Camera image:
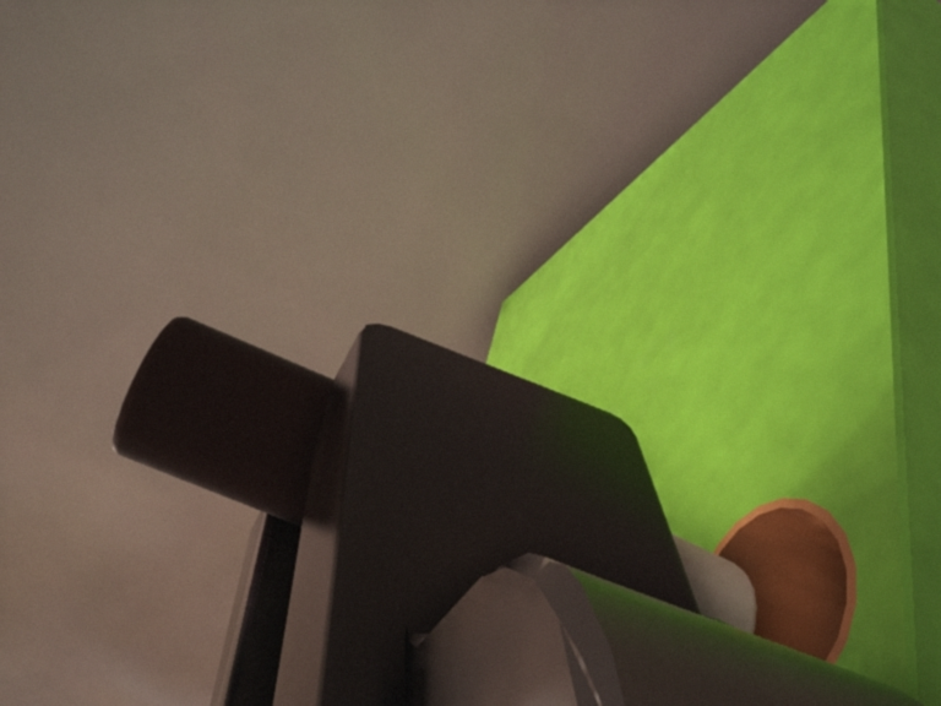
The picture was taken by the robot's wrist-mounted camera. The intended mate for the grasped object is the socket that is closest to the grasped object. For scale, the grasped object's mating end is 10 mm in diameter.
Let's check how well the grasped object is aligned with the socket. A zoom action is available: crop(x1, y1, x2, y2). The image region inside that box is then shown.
crop(560, 346, 920, 706)
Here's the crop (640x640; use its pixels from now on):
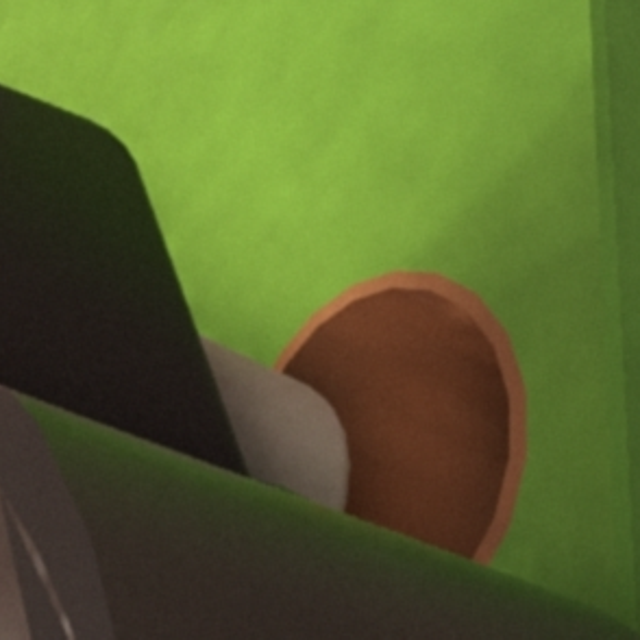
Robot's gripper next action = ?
Swing the grasped object's tail end 4° toward the viewer, pivoting on its leading end. Shift the grasped object 3 mm toward the top of the picture. Then push it straight in.
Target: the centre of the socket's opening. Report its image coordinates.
(364, 457)
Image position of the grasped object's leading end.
(276, 502)
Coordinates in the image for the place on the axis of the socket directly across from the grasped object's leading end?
(312, 433)
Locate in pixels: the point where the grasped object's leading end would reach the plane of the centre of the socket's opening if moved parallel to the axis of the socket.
(329, 525)
